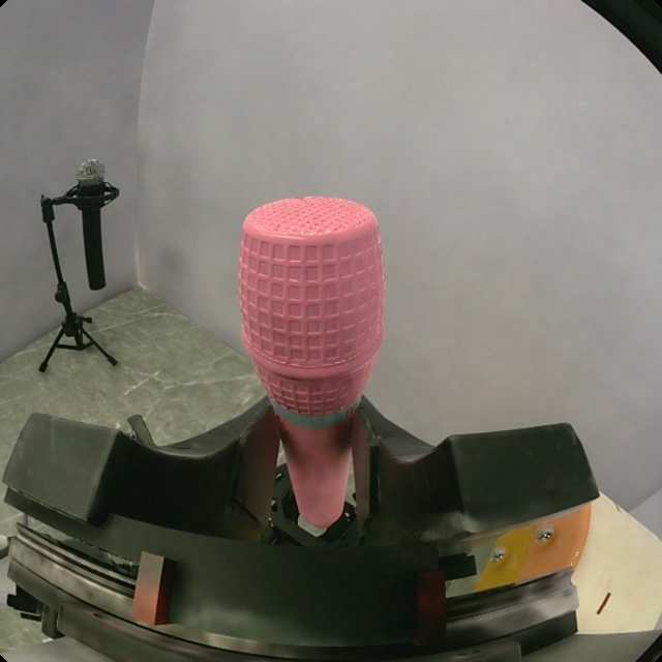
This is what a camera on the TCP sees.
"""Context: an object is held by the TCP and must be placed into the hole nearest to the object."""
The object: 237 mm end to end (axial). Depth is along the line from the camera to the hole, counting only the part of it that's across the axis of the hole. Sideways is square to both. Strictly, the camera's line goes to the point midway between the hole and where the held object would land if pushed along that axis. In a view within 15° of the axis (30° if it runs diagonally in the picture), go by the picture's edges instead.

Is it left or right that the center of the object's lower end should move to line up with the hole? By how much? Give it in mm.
Left, 5.3 mm
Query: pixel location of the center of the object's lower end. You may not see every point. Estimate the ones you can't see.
(321, 520)
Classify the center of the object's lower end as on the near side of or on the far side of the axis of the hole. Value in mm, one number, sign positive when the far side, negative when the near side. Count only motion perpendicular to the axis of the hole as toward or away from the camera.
-4.8
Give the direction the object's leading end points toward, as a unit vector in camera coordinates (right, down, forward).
[-0.01, 0.78, 0.63]
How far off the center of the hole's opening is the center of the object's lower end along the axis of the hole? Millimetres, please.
Hard to tell at this size: roughly 21 to 52 mm. A closer look would settle it.
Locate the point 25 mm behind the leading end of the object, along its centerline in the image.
(321, 510)
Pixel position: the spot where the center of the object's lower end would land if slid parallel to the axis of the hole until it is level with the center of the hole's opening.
(315, 528)
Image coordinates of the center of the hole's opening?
(313, 521)
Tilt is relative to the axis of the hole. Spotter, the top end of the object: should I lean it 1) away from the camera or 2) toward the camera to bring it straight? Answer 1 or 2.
1
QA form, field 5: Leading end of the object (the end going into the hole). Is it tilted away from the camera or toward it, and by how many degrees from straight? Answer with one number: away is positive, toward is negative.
6°
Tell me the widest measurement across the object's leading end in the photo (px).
21 px
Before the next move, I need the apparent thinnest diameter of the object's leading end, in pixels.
18 px
